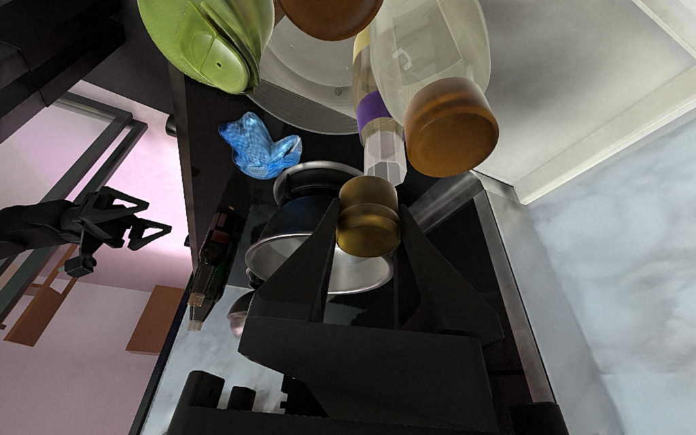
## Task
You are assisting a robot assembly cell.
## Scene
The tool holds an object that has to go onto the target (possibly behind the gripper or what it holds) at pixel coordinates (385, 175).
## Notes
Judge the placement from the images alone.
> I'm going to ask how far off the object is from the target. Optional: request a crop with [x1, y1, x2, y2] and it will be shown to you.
[280, 110, 450, 280]
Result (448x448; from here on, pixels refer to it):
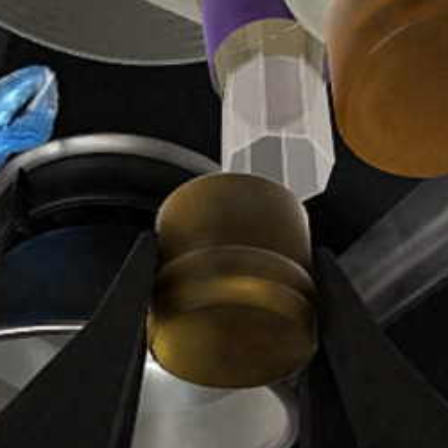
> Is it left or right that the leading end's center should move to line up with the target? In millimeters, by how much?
11.1 mm right
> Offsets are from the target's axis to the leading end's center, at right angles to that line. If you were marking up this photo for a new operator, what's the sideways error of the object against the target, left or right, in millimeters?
Left, 11.1 mm
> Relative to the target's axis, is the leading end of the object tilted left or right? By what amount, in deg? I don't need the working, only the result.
0.2 degrees right
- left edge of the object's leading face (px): (157,228)
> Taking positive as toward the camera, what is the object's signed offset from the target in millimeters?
+6.9 mm
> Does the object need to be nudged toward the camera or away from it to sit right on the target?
Away from it
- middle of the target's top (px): (276,172)
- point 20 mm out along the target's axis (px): (280,235)
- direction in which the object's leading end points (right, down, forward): [0.05, -0.79, 0.61]
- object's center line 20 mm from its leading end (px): (231,297)
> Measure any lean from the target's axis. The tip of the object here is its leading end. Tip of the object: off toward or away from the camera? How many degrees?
Away, 3.2°
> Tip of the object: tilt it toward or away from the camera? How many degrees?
Toward, 3.2°
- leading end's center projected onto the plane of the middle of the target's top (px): (231,154)
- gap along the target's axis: 22.2 mm
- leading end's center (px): (231,225)
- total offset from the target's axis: 13.0 mm
